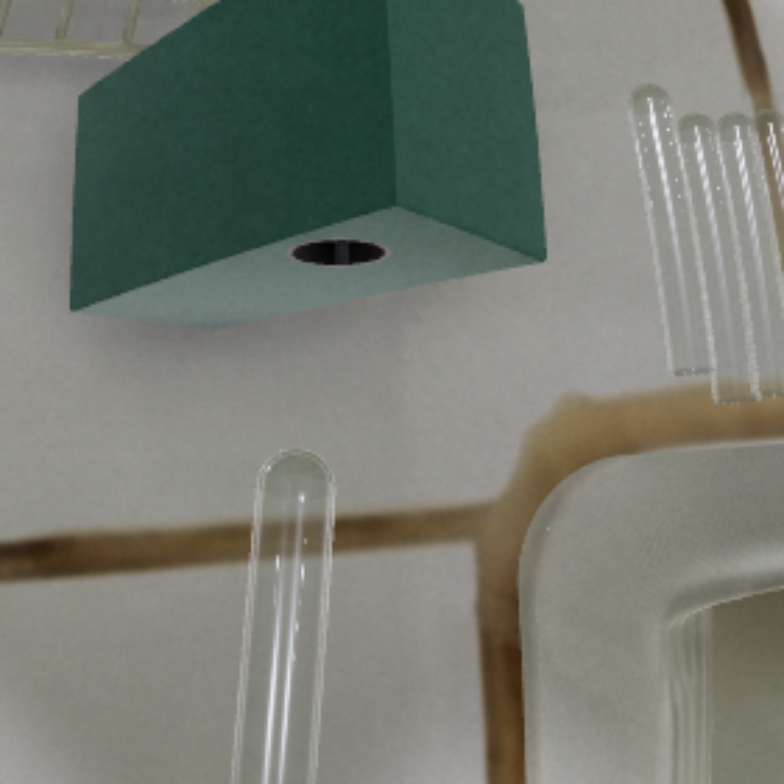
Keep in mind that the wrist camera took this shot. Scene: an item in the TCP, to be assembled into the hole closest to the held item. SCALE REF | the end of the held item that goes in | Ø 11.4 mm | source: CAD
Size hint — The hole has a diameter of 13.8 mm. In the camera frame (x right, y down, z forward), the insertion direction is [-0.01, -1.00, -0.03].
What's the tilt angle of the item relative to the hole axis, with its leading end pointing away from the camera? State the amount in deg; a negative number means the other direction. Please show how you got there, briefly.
If it were straight, the item would be seen about 87° from end-on
It's seen about 69° from end-on
Its tail end leans 87 - 69 = 18° towards the camera, so its leading end points away from the camera
Final answer: +18
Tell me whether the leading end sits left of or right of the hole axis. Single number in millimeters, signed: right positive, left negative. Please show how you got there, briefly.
Leading end at [298, 450], hole at [338, 253]
Gap along the axis ≈ 29.1 mm
Pushed straight in, it lands at [296, 256]
Its miss has a component of 42.2 px left
Scale that way ≈ 6.78 px/mm
Offset = 42.2 / 6.78 = 6.2 mm
Final answer: -6.2
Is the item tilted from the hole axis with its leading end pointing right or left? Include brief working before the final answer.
Leading end at [298, 450]
30 mm back along its center line: [283, 656]
If it were straight, that would be at [299, 655]
The difference has a component of 14.6 px left
At about 7.04 px/mm, that's 14.6 / 7.04 = 2.1 mm
Its tail end leans asin(2.1 / 30) = 4° that way, so its leading end points right
Final answer: right
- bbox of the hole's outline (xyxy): [291, 240, 385, 265]
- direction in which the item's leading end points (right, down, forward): [0.08, -0.96, 0.28]
